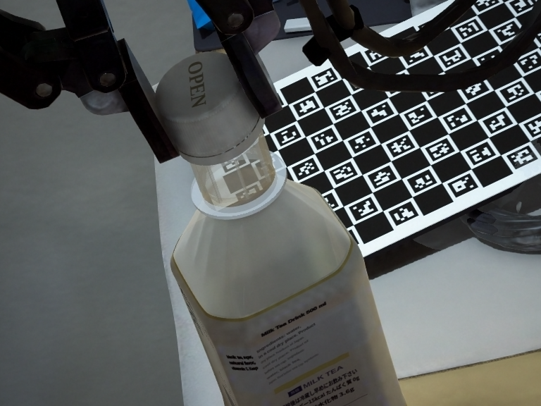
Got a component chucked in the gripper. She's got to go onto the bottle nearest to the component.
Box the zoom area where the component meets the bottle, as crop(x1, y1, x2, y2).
crop(130, 50, 300, 220)
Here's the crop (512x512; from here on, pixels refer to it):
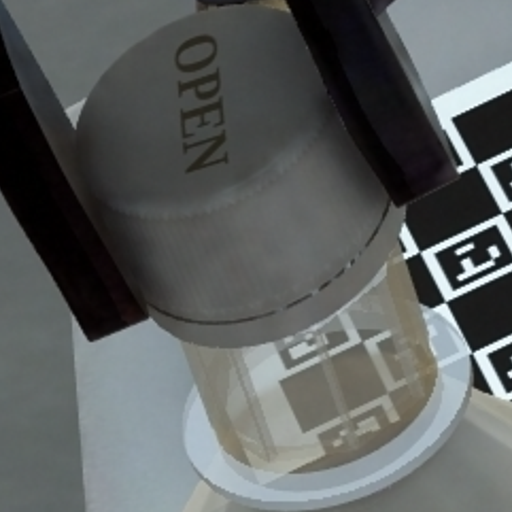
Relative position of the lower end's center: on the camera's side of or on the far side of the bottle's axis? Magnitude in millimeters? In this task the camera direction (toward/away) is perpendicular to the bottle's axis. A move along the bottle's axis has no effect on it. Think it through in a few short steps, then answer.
Lower end at (271, 236), bottle at (279, 264)
Gap along the axis ≈ 3.7 mm
Pushed straight on, it lands at (279, 262)
Its miss has a component of 1.6 px away from the camera
Scale that way ≈ 5.74 px/mm
Offset = 1.6 / 5.74 = 0.3 mm
Answer: 0.3 mm to the far side
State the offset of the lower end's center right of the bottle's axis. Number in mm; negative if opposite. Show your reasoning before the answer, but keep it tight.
Lower end at (271, 236), bottle at (279, 264)
Gap along the axis ≈ 3.7 mm
Pushed straight on, it lands at (279, 262)
Its miss has a component of 0.9 px right
Scale that way ≈ 9.3 px/mm
Offset = 0.9 / 9.3 = 0.1 mm
Answer: 0.1
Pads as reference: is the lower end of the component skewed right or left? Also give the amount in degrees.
0°
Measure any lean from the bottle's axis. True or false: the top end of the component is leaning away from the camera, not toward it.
False
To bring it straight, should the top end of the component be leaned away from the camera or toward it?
Lean it 5 degrees away from the camera.
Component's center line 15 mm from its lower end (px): (221, 143)
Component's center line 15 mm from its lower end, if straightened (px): (234, 130)
